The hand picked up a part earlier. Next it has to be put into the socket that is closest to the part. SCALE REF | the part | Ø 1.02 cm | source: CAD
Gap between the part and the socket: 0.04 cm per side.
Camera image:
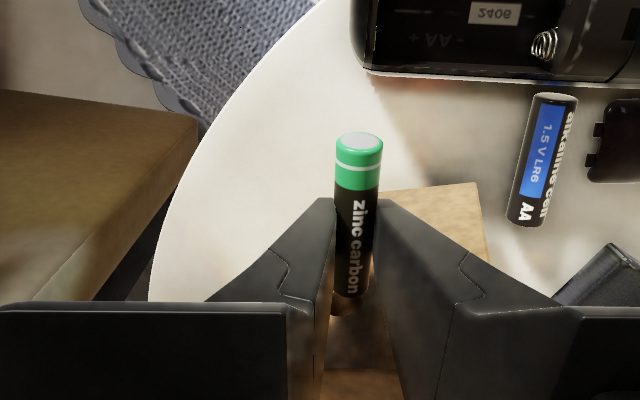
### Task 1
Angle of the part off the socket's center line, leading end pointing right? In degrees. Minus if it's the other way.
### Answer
-13
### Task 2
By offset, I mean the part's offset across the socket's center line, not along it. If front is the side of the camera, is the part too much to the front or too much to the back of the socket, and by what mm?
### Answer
Too much to the back, 1 mm.
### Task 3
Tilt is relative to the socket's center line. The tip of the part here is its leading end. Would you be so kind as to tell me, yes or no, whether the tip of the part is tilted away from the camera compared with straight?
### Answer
Yes
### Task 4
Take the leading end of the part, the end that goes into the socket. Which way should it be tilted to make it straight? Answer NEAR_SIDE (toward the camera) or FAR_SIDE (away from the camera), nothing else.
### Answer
NEAR_SIDE
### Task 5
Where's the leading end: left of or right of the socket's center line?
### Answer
Right
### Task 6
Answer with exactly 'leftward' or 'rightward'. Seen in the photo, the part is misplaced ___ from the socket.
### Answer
rightward
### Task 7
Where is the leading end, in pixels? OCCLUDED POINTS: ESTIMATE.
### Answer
[349, 288]
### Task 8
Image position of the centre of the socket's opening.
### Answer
[343, 302]
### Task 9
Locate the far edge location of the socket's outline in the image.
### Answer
[340, 289]
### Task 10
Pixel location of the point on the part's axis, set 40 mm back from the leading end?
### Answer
[358, 157]
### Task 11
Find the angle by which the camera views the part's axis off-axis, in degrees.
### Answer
45°
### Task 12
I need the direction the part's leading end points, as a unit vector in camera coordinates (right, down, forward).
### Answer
[-0.02, 0.83, 0.55]
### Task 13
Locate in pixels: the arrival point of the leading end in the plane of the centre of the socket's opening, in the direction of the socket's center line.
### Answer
[351, 296]
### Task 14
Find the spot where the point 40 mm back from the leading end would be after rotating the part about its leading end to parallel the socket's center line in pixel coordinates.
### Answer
[314, 153]
